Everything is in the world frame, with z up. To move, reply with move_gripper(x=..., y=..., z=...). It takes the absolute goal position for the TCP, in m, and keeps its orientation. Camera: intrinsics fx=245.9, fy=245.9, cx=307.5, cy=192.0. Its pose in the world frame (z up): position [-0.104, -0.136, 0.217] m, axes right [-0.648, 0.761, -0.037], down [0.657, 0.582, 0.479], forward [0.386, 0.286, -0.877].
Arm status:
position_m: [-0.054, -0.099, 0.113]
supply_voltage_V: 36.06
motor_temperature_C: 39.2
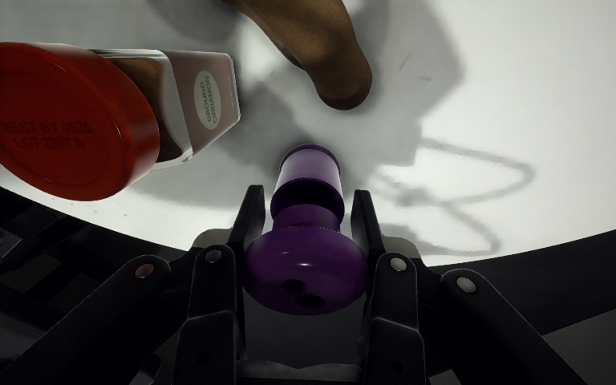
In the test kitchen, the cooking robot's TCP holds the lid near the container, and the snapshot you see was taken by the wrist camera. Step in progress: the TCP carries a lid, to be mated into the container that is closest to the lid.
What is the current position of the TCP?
[-0.054, -0.099, 0.113]

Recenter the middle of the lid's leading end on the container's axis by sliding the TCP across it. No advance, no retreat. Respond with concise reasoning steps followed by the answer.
Now at [-0.054, -0.099, 0.113]
Move by [0.010, 0.007, 0.000]
x: -0.054 + 0.010 = -0.044
y: -0.099 + 0.007 = -0.092
z: 0.113 + 0.000 = 0.113
=> move_gripper(x=-0.044, y=-0.092, z=0.113)

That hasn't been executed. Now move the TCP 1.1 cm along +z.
move_gripper(x=-0.054, y=-0.099, z=0.124)
